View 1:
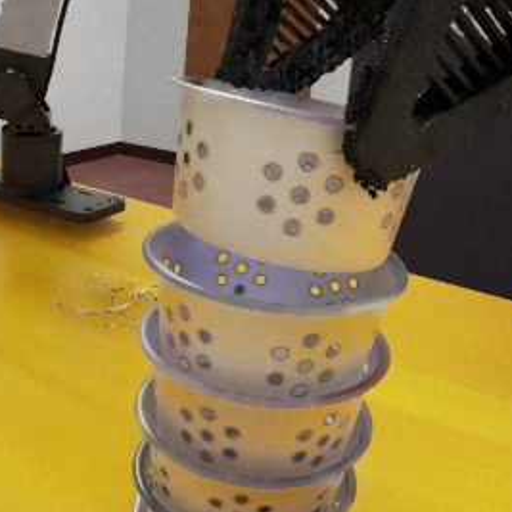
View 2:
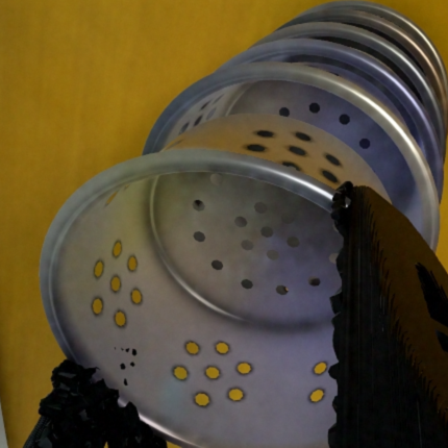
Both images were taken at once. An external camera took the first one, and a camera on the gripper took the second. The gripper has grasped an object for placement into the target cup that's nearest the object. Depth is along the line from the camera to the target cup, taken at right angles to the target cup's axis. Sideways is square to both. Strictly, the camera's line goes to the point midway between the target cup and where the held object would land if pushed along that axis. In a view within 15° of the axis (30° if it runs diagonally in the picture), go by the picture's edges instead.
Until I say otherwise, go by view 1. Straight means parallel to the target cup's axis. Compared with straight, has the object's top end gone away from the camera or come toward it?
Away
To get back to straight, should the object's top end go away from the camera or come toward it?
Toward
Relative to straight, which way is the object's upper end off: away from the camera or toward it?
Its upper end is off away from the camera.
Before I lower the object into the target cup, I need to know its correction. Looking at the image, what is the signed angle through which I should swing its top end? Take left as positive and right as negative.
6°
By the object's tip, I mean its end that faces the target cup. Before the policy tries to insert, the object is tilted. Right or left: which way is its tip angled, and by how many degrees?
Left, 6 degrees
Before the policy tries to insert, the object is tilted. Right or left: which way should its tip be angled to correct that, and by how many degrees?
Right, 6 degrees
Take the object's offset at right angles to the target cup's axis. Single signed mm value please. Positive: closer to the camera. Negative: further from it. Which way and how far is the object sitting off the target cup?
1
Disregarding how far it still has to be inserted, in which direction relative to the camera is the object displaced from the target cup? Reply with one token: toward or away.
toward
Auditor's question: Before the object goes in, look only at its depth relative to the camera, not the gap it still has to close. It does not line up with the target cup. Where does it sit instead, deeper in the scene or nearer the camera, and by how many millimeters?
Nearer the camera, 1 mm
